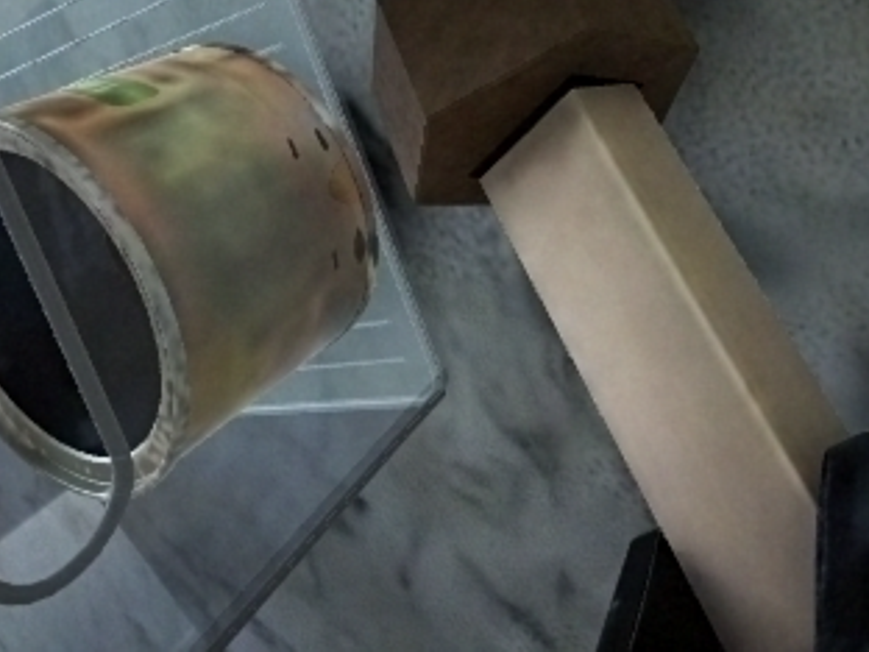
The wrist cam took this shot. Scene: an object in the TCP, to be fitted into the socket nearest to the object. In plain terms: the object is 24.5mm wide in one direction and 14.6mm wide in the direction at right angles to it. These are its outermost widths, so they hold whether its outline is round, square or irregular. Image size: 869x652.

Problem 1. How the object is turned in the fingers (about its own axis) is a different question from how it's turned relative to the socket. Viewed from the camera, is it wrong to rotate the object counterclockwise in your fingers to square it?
Yes
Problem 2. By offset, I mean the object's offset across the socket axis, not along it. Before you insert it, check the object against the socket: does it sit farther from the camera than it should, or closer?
Closer
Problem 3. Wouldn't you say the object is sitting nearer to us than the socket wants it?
Yes
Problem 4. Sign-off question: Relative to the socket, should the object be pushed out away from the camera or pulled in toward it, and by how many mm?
Out away from the camera, 4.0 mm
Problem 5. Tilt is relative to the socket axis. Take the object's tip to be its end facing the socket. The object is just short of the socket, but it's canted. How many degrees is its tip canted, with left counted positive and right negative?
+4°
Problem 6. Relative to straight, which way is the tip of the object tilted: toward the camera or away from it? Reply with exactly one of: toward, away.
toward
